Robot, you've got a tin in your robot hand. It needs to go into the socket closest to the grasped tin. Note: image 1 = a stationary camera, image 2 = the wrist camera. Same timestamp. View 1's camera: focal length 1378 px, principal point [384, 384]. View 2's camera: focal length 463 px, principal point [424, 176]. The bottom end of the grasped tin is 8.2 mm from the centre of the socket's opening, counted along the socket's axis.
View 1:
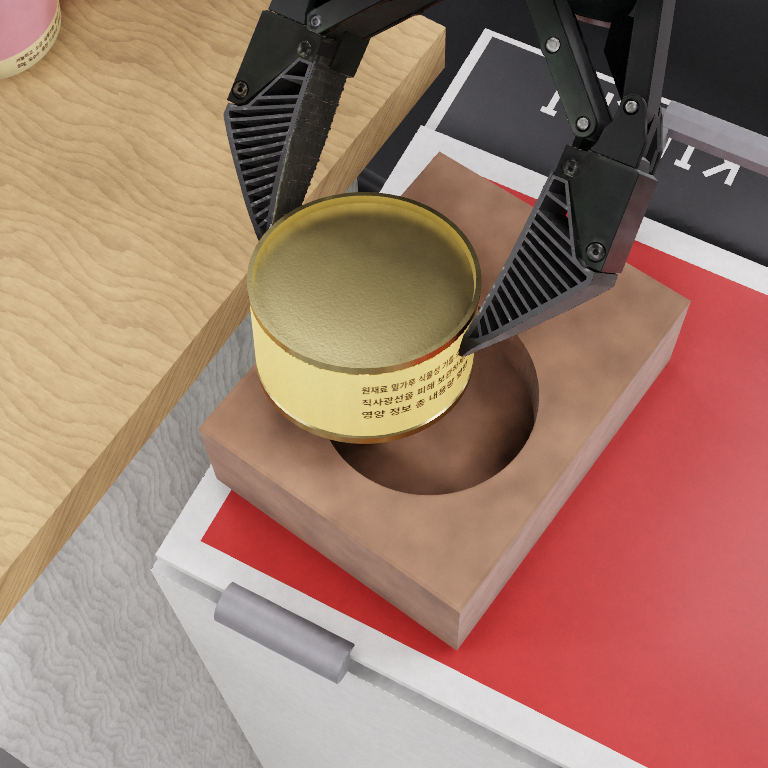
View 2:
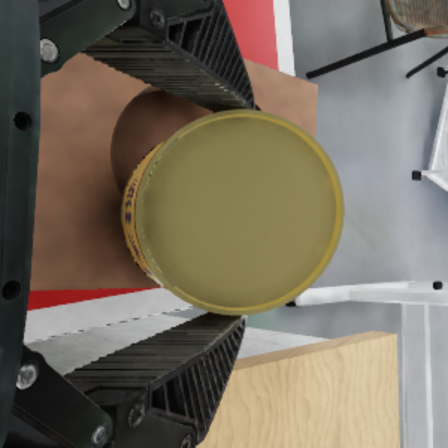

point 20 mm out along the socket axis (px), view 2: [230, 152]
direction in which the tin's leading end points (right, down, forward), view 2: [-0.63, 0.07, 0.78]
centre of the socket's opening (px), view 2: [208, 159]

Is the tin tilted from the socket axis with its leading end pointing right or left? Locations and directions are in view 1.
left

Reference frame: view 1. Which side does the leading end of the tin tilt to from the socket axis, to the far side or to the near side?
near side

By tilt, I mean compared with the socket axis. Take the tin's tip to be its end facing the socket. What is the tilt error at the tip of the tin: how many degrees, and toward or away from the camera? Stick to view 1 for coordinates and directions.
11° toward the camera
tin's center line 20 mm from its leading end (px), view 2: [237, 211]
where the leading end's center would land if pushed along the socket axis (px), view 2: [213, 213]
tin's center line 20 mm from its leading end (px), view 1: [364, 316]
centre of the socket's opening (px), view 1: [428, 391]
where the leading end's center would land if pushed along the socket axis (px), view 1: [365, 364]
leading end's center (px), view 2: [222, 211]
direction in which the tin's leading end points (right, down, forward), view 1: [-0.01, 0.60, 0.80]

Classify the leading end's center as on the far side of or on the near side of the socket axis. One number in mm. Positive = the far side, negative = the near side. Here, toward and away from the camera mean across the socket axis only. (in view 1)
11.3

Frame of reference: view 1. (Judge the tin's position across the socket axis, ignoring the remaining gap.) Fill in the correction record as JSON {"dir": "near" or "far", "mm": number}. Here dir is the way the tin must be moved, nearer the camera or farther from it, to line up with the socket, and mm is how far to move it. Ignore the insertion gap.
{"dir": "near", "mm": 11.3}
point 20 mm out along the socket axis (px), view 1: [428, 365]
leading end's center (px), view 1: [364, 353]

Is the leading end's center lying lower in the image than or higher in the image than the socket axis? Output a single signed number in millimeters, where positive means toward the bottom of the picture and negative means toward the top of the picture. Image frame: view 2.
23.5
